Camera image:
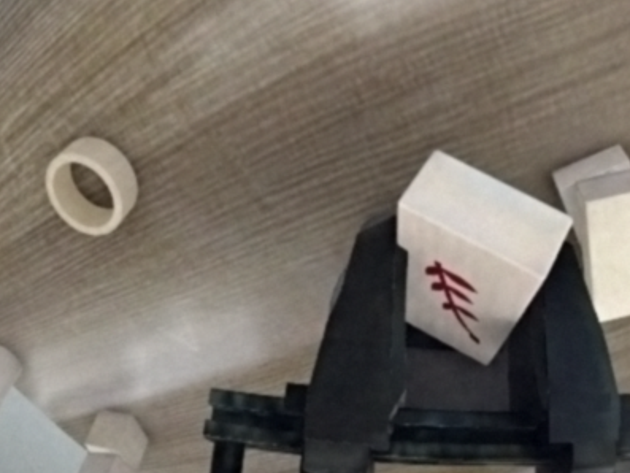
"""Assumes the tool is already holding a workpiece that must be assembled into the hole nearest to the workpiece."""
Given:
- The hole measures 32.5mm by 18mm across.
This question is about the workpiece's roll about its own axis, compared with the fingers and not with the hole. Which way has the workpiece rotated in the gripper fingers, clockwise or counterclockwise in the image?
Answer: Clockwise
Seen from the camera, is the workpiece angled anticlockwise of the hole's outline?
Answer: No
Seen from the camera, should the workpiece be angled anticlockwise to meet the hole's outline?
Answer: Yes
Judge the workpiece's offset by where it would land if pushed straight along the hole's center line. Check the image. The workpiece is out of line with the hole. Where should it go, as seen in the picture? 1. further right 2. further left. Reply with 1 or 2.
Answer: 2
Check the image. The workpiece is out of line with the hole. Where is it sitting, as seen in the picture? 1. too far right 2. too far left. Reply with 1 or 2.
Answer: 1
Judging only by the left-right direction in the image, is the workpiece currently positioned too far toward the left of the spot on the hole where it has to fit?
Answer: No
